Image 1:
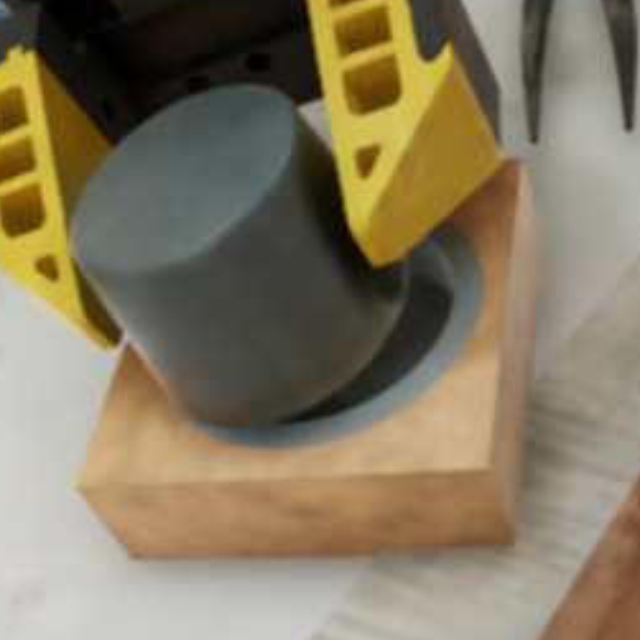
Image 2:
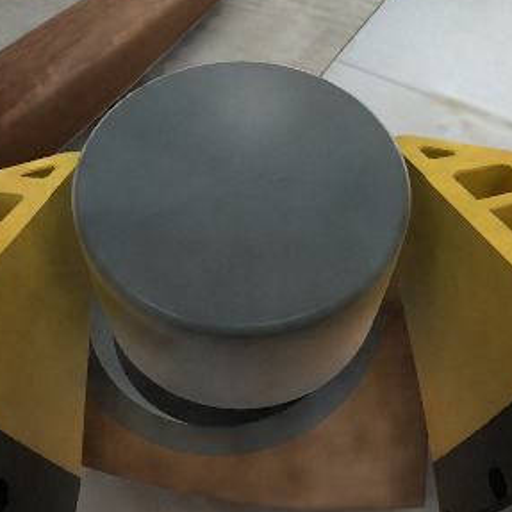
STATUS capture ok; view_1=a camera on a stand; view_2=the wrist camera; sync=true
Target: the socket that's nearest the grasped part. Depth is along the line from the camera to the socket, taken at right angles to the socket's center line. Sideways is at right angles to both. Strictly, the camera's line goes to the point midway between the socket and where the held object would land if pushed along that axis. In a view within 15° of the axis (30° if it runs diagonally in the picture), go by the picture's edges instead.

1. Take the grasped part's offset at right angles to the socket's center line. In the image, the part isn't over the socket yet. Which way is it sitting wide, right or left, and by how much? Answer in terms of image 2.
Right, 7.0 mm
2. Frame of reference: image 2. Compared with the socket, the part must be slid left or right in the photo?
Left
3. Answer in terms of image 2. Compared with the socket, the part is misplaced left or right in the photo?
Right
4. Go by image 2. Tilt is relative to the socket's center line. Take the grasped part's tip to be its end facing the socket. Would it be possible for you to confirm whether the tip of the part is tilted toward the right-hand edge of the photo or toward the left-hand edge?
It is tilted toward the left-hand edge.
